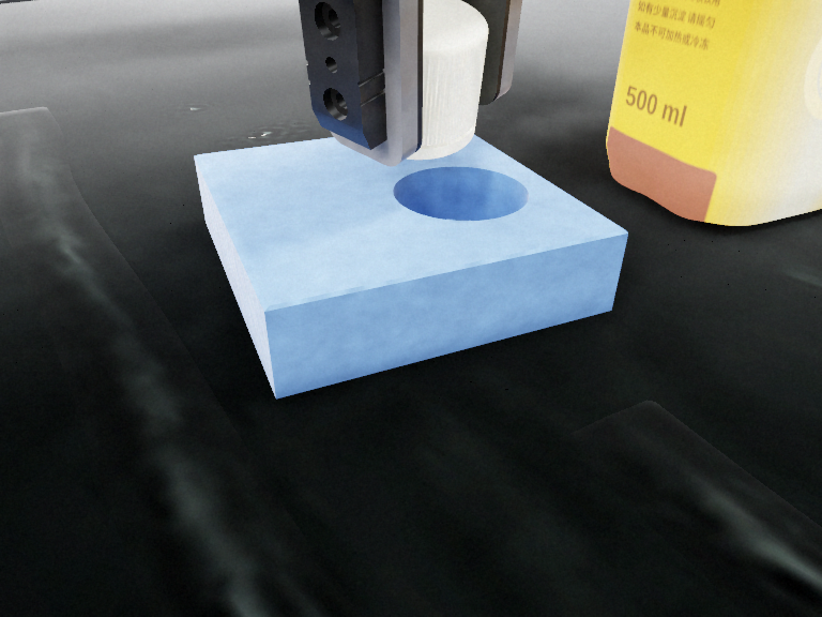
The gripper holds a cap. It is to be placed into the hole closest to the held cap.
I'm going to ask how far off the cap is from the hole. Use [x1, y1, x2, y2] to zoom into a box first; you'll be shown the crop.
[210, 0, 600, 390]
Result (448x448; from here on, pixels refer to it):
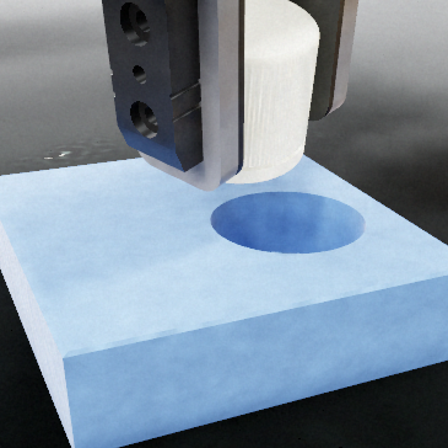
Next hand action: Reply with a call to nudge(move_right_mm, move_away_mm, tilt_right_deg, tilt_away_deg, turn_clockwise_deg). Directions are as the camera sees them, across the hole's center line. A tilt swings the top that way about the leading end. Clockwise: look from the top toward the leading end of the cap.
nudge(11.7, -8.7, -3, 15, 0)
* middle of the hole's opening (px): [287, 219]
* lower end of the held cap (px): [234, 142]
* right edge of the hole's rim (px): [365, 222]
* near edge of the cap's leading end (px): [229, 183]
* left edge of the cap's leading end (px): [164, 137]
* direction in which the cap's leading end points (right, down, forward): [-0.05, 0.66, 0.75]
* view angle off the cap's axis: 58 degrees
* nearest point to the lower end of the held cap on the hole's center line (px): [291, 157]
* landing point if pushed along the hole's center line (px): [233, 202]
